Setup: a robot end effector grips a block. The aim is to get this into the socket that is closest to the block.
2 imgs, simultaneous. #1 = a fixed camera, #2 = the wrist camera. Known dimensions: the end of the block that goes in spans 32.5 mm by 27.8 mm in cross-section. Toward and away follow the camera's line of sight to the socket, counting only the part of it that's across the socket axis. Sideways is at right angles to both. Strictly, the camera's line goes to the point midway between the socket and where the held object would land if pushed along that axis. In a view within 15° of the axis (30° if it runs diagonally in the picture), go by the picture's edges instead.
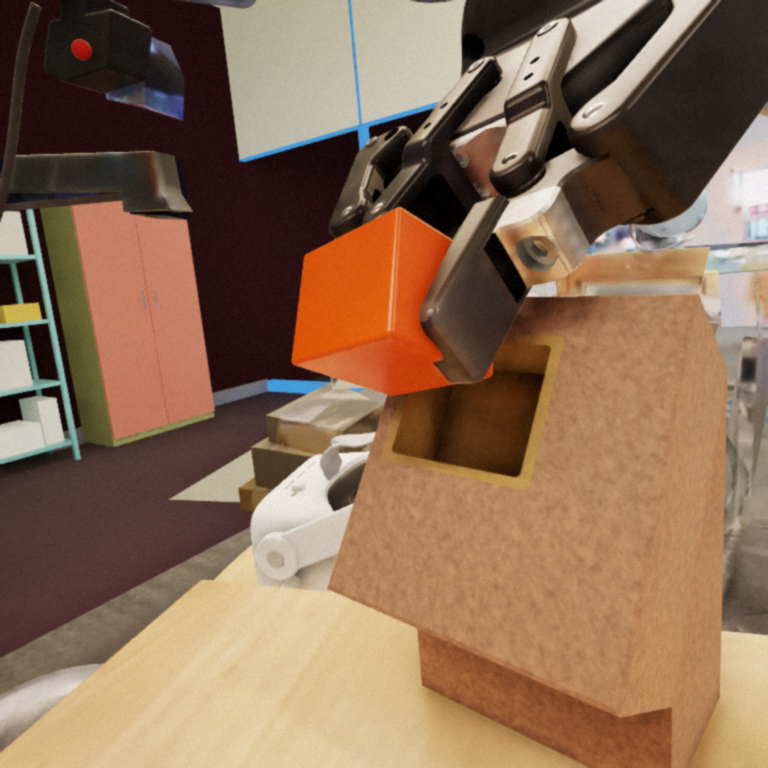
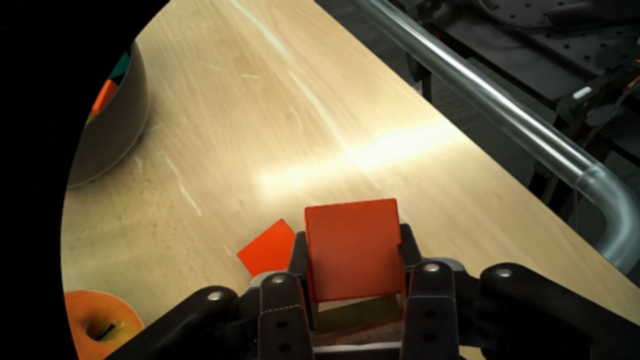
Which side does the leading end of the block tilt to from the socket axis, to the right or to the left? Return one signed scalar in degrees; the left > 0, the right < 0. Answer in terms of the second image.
9

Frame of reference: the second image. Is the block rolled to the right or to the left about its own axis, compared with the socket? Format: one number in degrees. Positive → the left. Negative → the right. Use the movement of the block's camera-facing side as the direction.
-11

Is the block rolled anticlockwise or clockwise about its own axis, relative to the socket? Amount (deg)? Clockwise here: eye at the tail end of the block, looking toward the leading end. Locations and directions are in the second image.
Anticlockwise, 11°

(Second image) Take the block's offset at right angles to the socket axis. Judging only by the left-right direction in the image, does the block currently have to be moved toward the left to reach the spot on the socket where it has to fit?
Yes

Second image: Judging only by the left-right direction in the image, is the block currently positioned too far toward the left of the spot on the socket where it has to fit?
No

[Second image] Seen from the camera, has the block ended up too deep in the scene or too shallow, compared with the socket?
Too shallow

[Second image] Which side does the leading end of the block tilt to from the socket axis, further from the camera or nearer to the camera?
Nearer

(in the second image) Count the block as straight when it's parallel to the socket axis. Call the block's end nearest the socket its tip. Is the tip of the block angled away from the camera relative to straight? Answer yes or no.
no

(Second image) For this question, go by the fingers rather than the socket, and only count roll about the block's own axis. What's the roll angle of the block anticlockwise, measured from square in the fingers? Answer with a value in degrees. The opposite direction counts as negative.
8
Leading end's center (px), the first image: (442, 335)
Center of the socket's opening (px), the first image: (466, 401)
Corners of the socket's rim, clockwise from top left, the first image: (424, 340), (551, 345), (519, 478), (390, 452)
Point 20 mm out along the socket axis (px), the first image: (424, 371)
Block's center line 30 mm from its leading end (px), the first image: (350, 294)
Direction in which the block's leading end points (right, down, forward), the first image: [0.72, 0.24, 0.65]
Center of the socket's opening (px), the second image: (351, 314)
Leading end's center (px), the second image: (356, 294)
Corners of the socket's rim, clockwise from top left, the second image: (311, 313), (395, 293), (399, 315), (300, 339)
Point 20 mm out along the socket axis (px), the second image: (337, 265)
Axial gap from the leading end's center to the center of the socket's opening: 10.3 mm
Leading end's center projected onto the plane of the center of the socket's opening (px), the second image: (364, 321)
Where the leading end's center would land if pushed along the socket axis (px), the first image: (462, 352)

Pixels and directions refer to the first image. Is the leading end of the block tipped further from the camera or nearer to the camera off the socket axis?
Nearer

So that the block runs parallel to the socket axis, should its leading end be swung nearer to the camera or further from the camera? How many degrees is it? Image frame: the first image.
Further, 4°
